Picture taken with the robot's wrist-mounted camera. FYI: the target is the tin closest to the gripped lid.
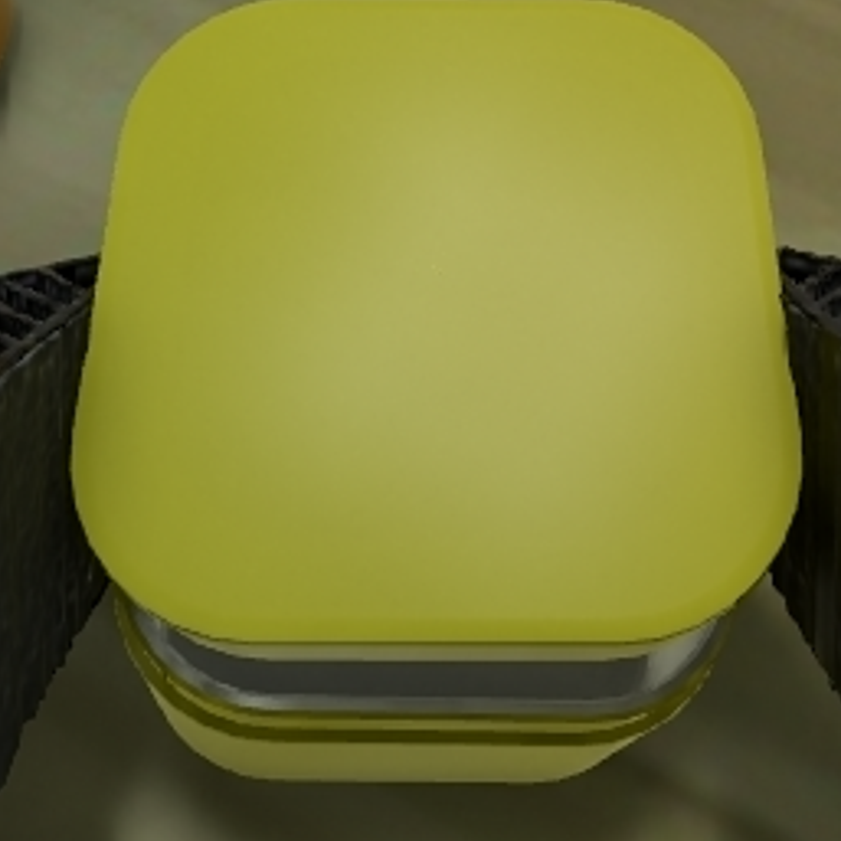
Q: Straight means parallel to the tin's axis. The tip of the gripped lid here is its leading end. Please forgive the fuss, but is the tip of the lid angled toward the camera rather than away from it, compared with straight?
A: No
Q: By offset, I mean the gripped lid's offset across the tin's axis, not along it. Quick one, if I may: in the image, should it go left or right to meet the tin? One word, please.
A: right
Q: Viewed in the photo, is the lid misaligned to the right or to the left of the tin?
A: Left
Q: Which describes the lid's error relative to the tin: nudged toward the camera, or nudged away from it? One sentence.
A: It's nudged away from the camera.
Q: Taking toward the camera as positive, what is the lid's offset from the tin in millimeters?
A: -4.0 mm
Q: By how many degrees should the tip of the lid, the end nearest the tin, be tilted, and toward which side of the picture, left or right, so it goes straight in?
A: 5° to the left
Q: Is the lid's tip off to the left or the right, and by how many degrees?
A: The right, 5°
